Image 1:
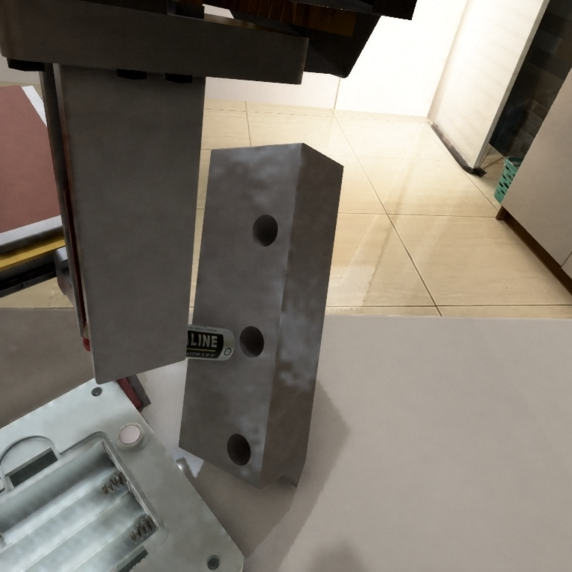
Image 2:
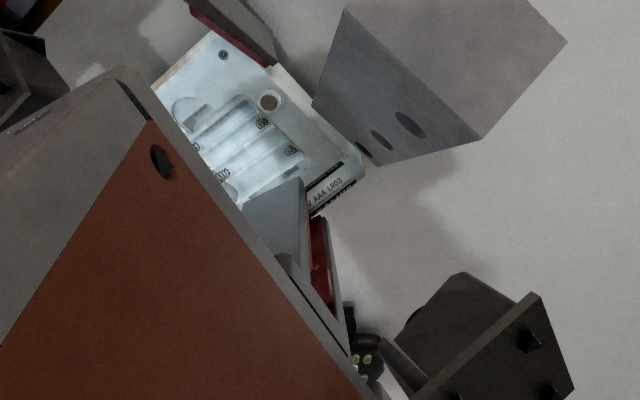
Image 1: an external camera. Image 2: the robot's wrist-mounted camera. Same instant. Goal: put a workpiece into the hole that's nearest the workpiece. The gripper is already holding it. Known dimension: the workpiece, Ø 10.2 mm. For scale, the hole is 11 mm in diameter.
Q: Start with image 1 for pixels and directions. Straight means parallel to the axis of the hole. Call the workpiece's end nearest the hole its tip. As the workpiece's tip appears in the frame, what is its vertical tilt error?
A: Tip tilted down

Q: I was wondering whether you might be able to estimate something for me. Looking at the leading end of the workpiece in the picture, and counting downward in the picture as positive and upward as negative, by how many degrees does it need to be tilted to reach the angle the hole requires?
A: -11°

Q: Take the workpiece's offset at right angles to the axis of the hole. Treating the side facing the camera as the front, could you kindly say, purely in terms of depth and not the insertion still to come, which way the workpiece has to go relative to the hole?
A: Toward the front

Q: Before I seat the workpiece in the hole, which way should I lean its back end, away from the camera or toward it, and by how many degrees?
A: Toward the camera, by 8 degrees.

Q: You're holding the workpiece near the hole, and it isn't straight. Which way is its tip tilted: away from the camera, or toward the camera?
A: toward

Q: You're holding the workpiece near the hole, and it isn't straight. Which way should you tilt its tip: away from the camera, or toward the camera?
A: away
